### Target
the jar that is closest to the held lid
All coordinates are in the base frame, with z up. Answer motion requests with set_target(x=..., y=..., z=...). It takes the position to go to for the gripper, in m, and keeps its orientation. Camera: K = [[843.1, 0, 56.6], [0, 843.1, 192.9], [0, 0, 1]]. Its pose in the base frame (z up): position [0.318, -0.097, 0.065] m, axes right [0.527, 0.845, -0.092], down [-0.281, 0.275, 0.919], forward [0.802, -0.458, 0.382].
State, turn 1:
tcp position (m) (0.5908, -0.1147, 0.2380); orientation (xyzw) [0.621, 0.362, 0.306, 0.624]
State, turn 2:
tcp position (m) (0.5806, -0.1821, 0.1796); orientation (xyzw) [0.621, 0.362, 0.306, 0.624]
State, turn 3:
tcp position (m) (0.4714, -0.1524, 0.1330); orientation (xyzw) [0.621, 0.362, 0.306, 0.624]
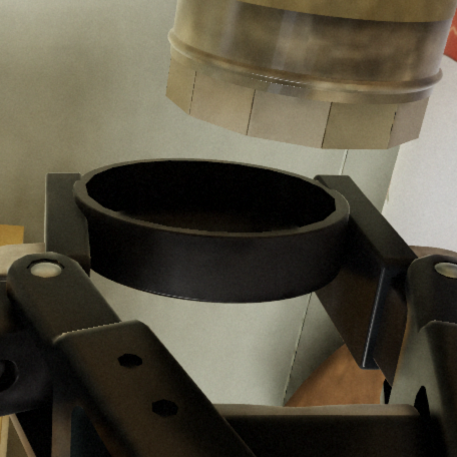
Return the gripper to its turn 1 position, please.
set_target(x=0.5908, y=-0.1147, z=0.2380)

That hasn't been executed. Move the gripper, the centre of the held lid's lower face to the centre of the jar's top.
set_target(x=0.4776, y=-0.1424, z=0.1157)
